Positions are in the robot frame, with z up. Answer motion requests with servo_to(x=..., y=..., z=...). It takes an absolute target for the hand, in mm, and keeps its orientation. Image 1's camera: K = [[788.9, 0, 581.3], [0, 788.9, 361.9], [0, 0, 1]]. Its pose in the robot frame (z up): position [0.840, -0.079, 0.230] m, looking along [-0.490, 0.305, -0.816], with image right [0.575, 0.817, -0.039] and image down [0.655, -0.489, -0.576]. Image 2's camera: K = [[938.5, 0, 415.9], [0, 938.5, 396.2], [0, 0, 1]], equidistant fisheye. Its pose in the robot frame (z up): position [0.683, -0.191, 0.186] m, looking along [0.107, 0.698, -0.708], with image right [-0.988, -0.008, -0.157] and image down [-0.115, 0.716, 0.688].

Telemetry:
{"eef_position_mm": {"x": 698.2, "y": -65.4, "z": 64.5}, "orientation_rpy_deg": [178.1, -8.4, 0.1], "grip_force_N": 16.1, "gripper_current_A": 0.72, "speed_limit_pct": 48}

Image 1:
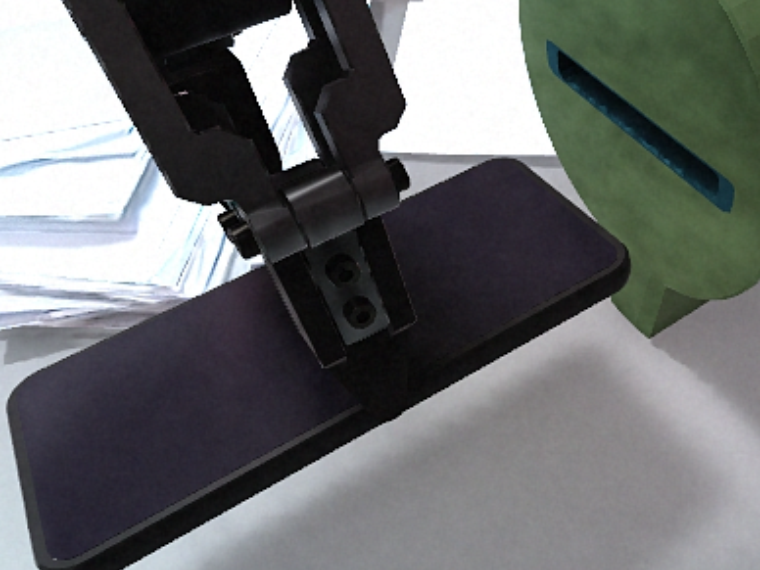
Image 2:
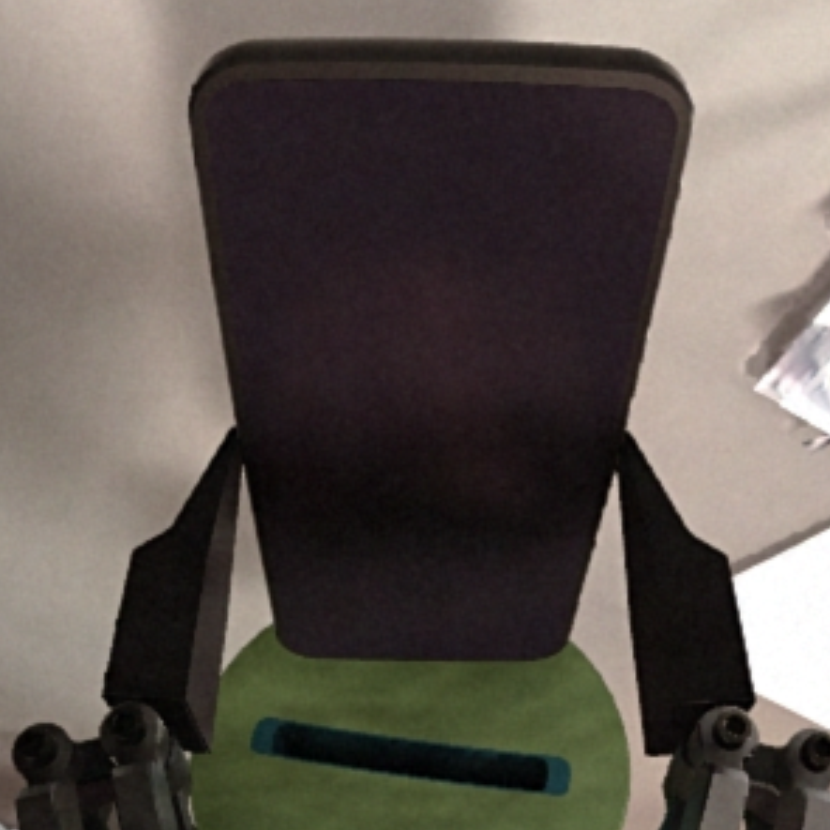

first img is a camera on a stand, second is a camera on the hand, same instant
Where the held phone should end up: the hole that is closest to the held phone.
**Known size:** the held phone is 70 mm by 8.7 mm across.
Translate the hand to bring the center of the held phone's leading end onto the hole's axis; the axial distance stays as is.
servo_to(x=698.7, y=-65.4, z=84.8)
